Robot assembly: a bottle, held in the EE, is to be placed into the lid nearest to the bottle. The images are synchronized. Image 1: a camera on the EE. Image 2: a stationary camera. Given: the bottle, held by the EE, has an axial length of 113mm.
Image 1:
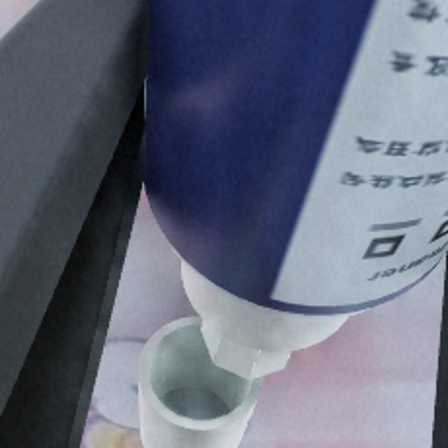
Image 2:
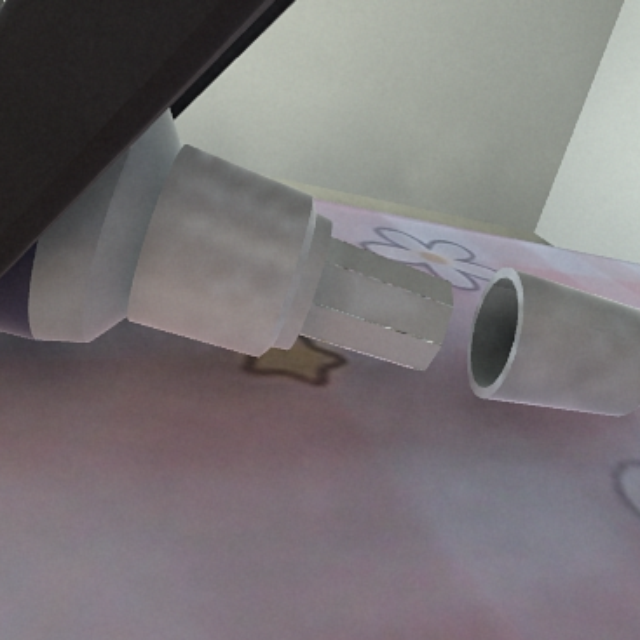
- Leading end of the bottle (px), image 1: (249, 333)
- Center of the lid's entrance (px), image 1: (201, 370)
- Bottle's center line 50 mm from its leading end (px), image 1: (319, 125)
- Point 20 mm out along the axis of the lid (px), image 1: (213, 299)
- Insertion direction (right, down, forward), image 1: [-0.12, 0.60, 0.79]
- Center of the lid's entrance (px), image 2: (492, 332)
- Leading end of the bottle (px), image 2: (432, 326)
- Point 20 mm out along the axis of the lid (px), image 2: (345, 299)
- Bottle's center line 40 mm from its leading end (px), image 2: (114, 216)
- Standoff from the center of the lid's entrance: 6.5 mm
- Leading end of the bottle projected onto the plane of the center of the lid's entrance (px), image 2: (474, 335)
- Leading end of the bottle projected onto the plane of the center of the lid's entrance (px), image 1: (244, 354)
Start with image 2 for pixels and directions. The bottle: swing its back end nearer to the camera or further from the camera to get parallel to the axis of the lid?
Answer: Further
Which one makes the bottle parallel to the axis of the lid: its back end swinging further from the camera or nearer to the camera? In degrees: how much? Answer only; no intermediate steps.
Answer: Further, 2°
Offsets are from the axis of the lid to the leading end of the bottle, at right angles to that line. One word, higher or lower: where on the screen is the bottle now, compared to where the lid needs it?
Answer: lower
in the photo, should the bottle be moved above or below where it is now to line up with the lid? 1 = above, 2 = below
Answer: 1
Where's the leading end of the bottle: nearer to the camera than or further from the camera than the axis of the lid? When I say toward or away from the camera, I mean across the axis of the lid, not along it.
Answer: Further
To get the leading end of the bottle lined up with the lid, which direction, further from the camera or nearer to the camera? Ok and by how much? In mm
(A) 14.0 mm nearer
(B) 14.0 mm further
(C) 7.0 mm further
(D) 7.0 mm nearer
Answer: D
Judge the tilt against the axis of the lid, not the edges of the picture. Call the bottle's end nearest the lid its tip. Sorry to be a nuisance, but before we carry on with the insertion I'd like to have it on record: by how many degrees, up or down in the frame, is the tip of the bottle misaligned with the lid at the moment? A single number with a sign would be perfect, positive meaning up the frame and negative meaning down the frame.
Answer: -6°
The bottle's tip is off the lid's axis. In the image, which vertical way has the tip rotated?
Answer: Down
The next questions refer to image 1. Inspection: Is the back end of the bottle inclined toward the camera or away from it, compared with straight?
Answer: The back end is inclined 7° toward the camera.
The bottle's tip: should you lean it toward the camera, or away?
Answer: toward
